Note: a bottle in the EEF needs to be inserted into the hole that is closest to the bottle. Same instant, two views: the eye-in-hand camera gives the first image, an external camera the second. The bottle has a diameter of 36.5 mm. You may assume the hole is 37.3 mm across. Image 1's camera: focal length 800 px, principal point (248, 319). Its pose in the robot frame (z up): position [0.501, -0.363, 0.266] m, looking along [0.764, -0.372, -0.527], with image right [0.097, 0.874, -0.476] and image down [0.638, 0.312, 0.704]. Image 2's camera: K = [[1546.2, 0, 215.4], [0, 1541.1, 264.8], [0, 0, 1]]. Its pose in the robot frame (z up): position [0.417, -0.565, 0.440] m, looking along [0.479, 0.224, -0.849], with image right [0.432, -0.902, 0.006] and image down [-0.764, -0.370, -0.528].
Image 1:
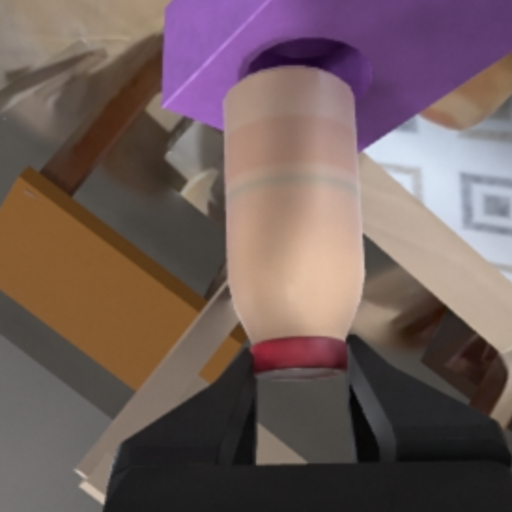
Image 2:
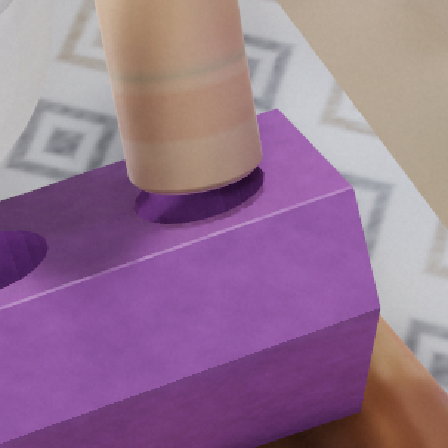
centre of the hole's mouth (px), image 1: (308, 80)
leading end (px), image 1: (287, 94)
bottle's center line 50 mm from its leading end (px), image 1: (295, 264)
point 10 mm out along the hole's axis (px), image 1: (309, 109)
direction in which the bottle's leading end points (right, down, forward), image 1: [-0.03, -0.98, 0.21]
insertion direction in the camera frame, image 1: [-0.01, -0.94, 0.35]
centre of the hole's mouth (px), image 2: (198, 190)
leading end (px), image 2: (197, 174)
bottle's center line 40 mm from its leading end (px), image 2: (171, 31)
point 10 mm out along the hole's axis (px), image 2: (189, 159)
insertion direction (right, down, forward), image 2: [0.24, 0.86, 0.46]
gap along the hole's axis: 8.4 mm
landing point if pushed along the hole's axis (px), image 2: (204, 201)
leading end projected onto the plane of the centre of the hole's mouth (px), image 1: (287, 70)
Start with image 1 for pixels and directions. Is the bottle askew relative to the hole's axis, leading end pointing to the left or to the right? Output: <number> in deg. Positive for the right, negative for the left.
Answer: -0.6
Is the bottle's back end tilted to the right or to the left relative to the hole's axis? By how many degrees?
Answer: right, 0.6°
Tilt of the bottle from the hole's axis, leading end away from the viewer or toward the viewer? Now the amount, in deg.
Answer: toward, 8.4°
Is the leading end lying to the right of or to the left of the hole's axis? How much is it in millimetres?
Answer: left, 6.0 mm
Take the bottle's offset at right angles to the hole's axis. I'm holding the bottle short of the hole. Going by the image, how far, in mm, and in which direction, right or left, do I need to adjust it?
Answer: 6.0 mm, right
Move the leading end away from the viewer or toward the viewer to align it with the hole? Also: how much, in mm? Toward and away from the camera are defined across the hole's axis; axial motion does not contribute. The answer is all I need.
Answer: away, 5.4 mm
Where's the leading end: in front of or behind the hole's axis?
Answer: in front
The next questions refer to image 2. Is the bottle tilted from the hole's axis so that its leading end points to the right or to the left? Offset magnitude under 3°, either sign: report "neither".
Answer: left
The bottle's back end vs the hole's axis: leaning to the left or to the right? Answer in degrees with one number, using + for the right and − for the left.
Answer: 5.2
